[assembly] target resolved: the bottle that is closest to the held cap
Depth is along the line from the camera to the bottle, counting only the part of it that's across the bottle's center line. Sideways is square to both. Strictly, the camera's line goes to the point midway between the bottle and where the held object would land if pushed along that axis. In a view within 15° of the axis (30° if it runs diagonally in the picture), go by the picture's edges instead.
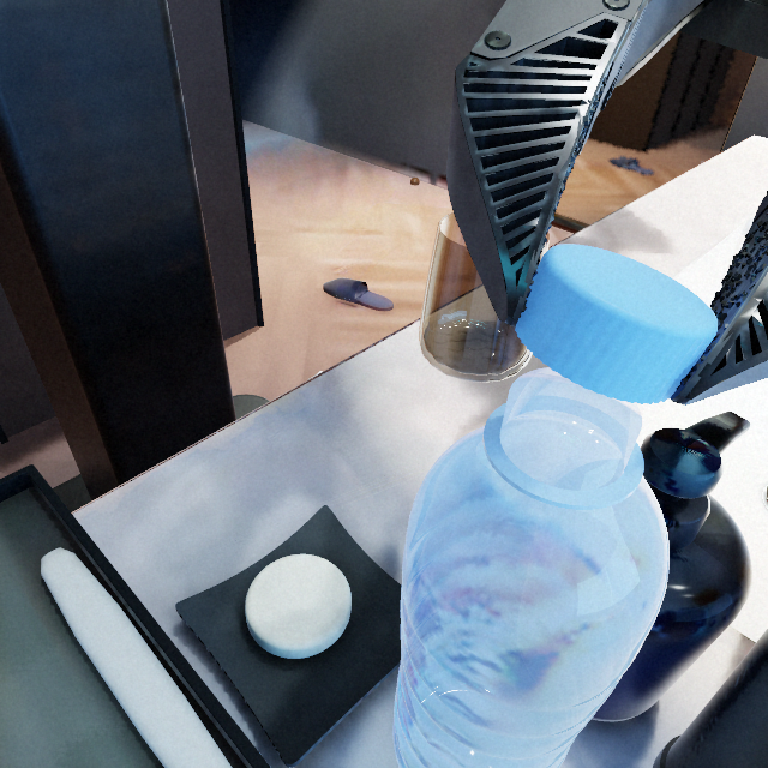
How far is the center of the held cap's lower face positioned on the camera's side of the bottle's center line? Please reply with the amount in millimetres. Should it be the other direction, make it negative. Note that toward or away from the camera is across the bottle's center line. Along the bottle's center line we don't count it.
-0.4

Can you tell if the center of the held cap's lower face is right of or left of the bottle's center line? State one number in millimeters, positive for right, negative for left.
0.3

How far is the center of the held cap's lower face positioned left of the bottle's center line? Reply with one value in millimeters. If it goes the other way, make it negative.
-0.3

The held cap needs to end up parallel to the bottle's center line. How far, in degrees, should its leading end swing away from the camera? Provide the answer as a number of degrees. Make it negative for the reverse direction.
8.3

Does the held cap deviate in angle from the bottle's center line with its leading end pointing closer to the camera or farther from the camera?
closer

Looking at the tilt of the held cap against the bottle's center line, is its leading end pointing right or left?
left

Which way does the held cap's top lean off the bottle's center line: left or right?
right
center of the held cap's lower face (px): (593, 350)
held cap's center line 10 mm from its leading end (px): (620, 302)
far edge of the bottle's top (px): (585, 370)
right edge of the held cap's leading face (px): (675, 388)
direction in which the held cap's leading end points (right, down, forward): [-0.27, 0.79, 0.56]
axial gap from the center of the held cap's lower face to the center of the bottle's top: 12.9 mm
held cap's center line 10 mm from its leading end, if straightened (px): (608, 301)
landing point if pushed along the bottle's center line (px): (575, 405)
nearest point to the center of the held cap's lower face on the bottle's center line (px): (591, 351)
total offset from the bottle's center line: 0.4 mm
